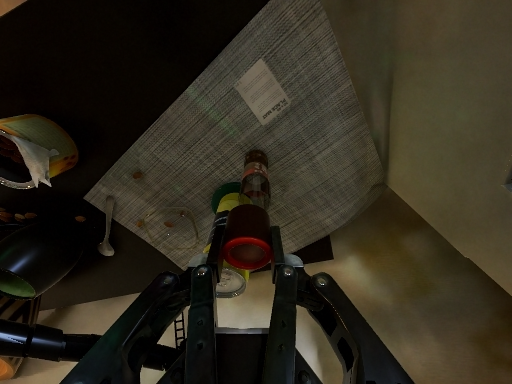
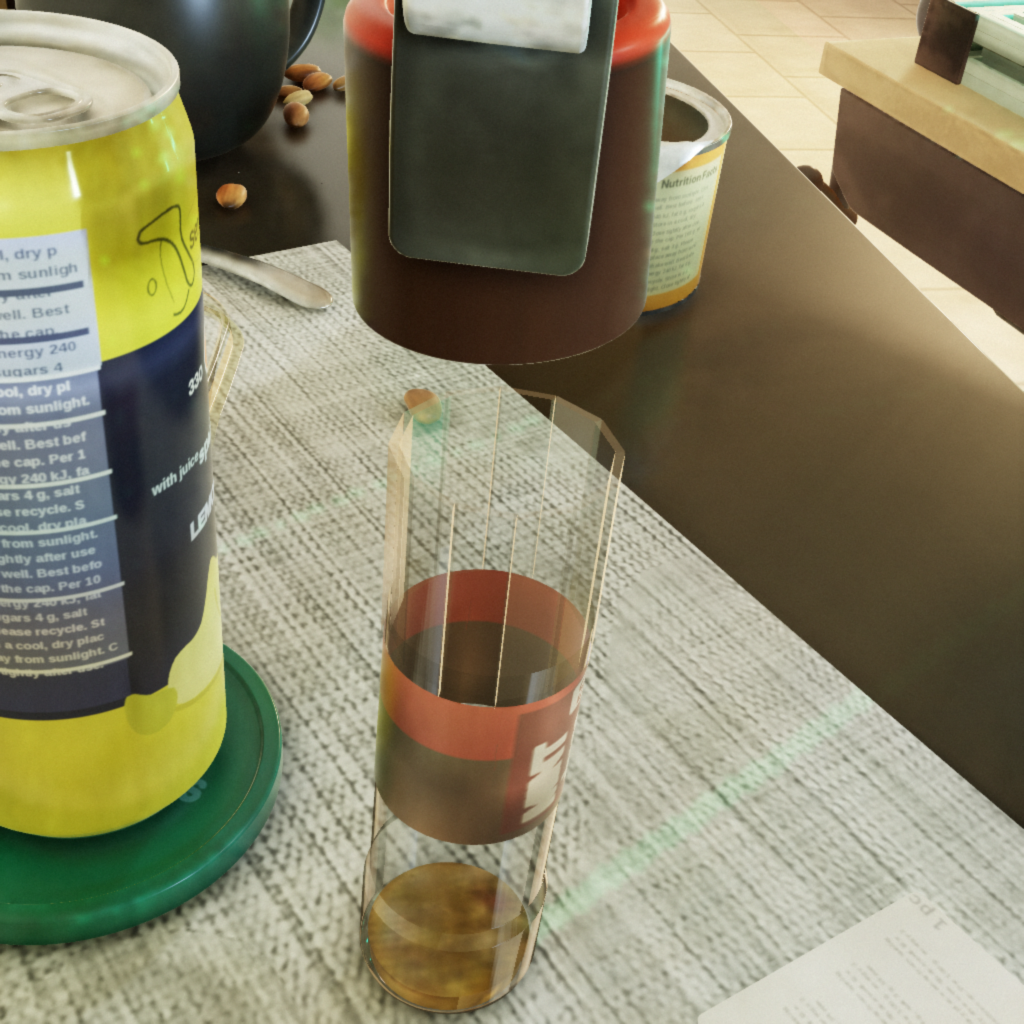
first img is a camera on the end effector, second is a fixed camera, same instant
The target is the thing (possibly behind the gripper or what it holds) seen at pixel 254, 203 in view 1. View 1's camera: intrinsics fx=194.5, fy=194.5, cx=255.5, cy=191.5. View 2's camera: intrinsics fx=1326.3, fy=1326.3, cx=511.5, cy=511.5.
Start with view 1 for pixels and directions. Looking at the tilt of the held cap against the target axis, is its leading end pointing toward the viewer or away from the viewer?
Toward
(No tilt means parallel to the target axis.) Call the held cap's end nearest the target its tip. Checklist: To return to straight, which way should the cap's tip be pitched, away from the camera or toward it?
The tip should be pitched 4.4° away from the camera.
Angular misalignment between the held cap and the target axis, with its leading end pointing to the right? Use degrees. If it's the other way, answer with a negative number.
-1.3
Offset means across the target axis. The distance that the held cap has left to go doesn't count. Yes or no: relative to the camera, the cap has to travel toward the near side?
Yes
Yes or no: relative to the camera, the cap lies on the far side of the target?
Yes
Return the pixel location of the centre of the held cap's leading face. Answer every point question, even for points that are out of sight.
[248, 220]
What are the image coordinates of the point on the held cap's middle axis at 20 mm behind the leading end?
[247, 238]
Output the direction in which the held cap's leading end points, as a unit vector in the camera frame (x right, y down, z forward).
[0.01, -0.59, 0.81]
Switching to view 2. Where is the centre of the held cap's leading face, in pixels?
[499, 292]
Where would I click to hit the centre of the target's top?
[507, 447]
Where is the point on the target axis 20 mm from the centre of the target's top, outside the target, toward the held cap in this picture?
[520, 321]
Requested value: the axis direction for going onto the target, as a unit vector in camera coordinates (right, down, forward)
[-0.09, 0.80, 0.59]
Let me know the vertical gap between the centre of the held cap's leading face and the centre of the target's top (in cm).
2.17
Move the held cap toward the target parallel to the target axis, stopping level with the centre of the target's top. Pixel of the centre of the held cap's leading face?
[487, 428]
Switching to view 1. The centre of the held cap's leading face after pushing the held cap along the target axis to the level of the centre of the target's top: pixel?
[249, 206]
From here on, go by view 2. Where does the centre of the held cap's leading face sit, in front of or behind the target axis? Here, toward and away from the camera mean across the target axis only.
Behind
